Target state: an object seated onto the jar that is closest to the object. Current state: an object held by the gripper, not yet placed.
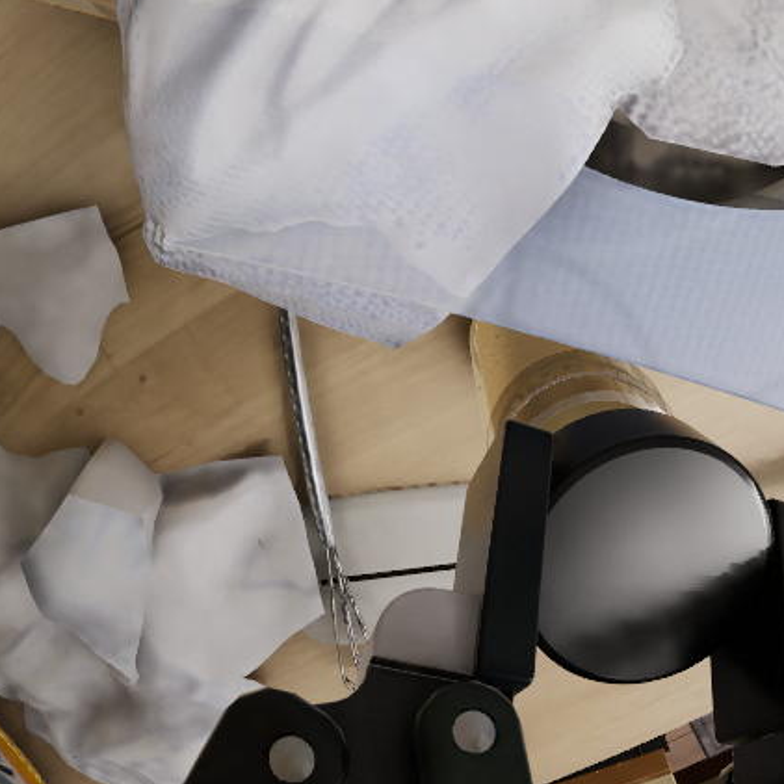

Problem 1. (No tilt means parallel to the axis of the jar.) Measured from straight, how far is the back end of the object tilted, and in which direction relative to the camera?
6°, toward the camera

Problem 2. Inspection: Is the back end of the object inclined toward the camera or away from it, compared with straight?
The back end is inclined 6° toward the camera.

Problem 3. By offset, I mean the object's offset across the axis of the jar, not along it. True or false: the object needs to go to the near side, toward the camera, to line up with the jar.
False

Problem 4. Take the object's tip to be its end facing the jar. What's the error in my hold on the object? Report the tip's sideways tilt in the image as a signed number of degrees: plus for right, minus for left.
-7°

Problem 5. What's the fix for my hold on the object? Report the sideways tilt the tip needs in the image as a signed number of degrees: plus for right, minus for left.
7°
